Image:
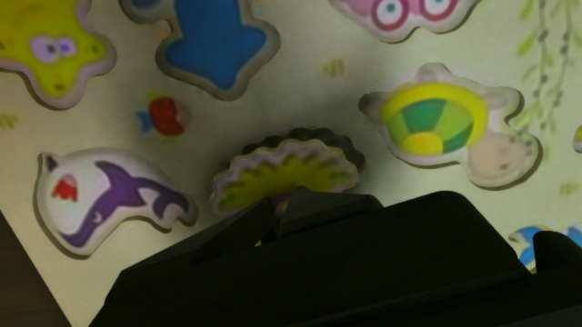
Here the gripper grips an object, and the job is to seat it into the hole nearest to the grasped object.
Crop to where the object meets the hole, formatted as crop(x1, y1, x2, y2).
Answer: crop(130, 30, 410, 310)
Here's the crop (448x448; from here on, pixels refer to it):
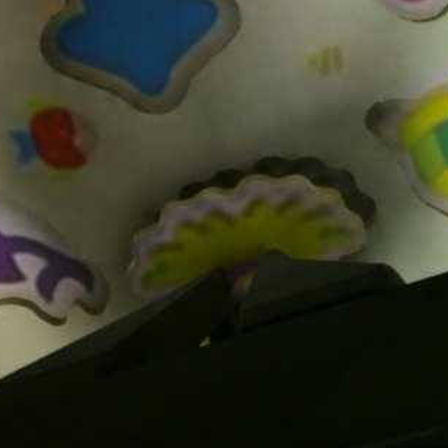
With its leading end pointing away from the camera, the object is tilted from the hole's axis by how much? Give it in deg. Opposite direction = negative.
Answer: -4
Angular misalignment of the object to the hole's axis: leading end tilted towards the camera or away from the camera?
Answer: Towards
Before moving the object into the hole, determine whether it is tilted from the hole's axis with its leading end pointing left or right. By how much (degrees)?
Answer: Left, 1°
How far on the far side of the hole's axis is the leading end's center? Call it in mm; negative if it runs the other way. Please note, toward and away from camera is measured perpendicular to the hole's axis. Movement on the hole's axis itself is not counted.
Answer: +0.4
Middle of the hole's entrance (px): (264, 255)
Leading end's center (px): (250, 271)
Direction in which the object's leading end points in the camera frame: [-0.06, -0.50, 0.86]
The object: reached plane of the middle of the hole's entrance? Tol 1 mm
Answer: No
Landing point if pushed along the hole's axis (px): (249, 258)
